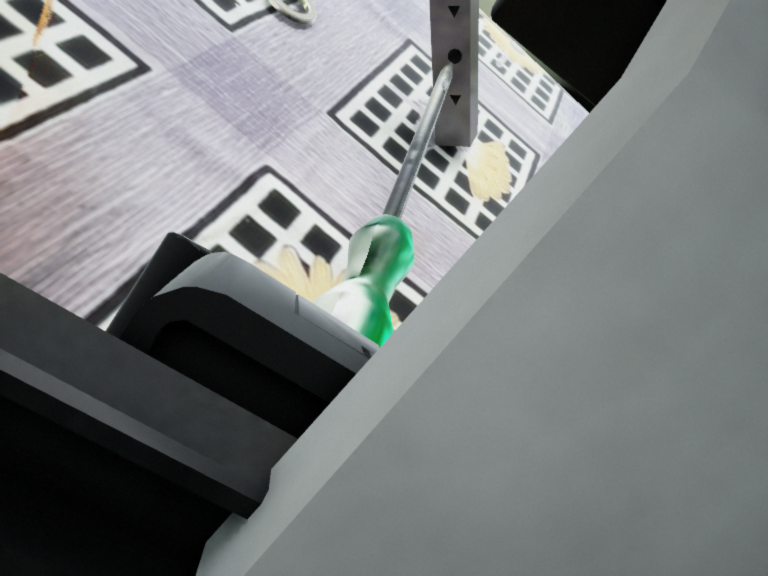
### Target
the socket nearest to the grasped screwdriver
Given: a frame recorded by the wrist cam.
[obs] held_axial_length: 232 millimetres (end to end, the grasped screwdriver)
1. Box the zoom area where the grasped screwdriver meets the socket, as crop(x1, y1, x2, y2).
crop(400, 20, 500, 120)
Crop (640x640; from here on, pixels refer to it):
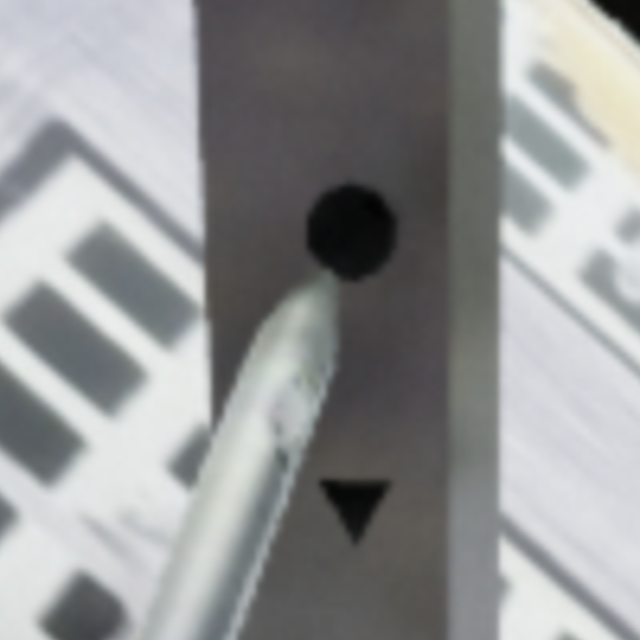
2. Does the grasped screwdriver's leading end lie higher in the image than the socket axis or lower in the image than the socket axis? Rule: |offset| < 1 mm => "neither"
lower
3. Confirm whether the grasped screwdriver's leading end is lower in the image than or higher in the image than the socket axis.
lower
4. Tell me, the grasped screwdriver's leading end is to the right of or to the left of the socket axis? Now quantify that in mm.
left, 1.1 mm
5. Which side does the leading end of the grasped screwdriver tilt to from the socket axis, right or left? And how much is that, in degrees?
left, 6 deg
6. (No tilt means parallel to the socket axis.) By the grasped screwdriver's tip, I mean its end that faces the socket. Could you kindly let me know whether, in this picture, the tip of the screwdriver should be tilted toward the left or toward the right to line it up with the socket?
The tip should be tilted toward the right.
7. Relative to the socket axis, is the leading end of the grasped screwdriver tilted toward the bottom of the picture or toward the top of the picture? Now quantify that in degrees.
up, 3 deg
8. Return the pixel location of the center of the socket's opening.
(351, 232)
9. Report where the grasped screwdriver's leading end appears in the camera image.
(321, 282)
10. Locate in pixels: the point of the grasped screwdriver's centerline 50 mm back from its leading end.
(209, 542)
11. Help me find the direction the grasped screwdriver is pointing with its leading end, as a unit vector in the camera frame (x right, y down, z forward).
[0.24, -0.65, 0.72]
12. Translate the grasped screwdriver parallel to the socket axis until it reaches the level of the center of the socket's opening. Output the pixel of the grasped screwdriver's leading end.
(335, 266)
